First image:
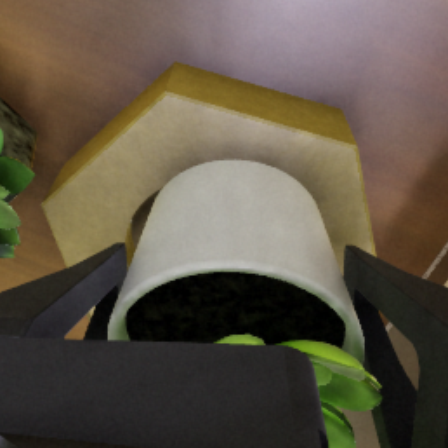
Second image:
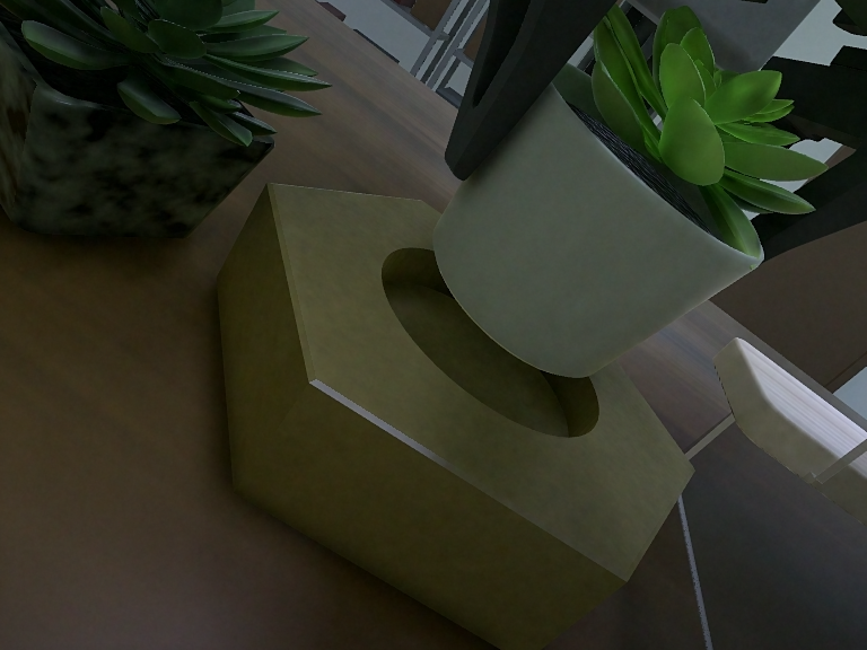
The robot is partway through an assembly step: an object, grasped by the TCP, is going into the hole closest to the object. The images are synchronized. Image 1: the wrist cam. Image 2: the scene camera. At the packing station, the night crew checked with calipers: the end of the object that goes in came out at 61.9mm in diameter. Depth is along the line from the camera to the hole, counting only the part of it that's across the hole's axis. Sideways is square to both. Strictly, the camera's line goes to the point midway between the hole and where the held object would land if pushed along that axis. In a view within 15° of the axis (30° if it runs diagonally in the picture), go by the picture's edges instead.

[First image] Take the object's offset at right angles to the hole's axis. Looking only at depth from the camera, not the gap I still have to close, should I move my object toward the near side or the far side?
Toward the far side.
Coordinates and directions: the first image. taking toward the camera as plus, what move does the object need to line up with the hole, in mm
-17.6 mm
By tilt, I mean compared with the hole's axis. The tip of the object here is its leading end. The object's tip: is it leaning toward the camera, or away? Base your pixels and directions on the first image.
toward
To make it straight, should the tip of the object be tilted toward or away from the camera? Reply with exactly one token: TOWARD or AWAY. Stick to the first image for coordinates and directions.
AWAY
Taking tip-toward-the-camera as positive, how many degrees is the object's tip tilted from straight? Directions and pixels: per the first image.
8 degrees
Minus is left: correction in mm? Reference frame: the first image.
-7.2 mm
